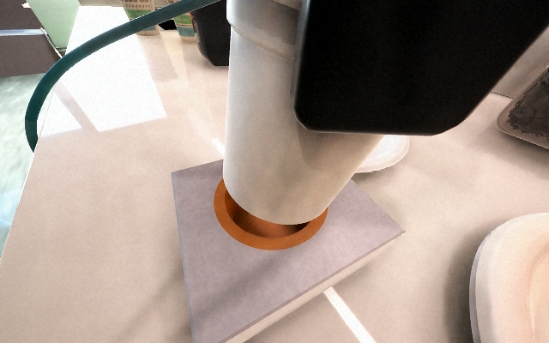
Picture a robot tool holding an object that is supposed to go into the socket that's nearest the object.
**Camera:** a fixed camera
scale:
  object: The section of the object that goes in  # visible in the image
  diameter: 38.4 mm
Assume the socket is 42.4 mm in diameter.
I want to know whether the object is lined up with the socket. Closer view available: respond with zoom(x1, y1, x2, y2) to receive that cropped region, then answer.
zoom(180, 83, 440, 343)
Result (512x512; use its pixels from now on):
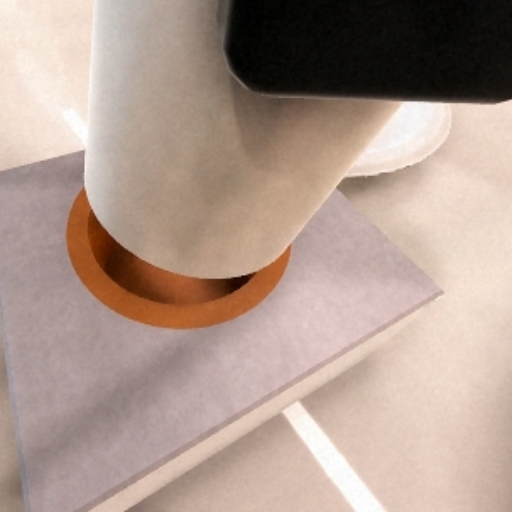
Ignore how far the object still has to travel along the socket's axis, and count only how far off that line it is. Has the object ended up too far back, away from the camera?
No
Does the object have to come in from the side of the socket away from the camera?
No
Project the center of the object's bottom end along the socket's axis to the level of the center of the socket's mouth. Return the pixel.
[187, 245]
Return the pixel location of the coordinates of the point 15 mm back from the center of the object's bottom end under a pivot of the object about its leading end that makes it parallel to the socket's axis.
[201, 115]
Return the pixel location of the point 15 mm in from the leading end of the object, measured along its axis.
[219, 117]
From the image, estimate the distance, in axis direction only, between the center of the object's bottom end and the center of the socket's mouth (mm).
19.6
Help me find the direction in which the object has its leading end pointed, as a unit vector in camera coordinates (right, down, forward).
[-0.24, 0.69, 0.69]
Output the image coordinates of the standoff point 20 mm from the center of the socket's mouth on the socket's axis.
[184, 153]
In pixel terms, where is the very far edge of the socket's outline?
[186, 157]
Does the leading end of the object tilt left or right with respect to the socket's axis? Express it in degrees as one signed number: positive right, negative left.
-11
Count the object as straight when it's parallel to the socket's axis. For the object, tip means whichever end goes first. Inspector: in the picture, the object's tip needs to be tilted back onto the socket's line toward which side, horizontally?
Right
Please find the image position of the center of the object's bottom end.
[194, 183]
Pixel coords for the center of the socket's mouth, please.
[180, 217]
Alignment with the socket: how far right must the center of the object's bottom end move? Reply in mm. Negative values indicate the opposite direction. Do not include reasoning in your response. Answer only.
-2.2
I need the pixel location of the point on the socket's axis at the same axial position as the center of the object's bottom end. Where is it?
[184, 155]
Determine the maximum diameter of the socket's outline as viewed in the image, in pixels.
184
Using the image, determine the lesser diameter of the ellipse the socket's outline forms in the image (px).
147
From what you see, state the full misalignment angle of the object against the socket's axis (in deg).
11
